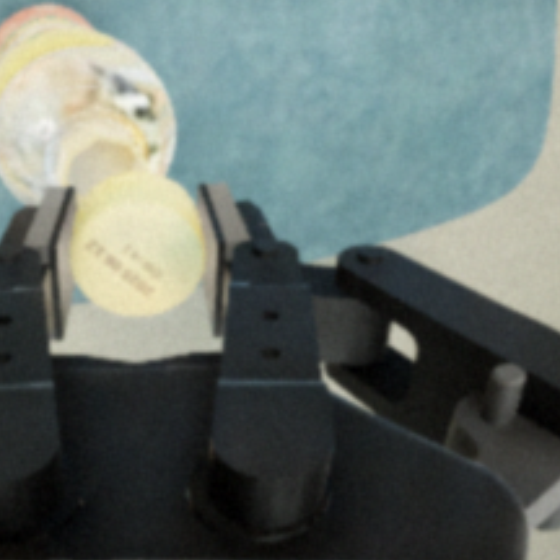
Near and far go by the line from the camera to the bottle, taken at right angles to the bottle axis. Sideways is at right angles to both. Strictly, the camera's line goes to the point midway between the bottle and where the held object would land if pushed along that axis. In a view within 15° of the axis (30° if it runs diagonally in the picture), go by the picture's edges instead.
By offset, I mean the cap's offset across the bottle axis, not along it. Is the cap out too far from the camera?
Yes

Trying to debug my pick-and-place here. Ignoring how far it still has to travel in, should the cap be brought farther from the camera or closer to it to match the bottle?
Closer

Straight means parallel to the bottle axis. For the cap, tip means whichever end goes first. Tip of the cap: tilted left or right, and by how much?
Right by 12°
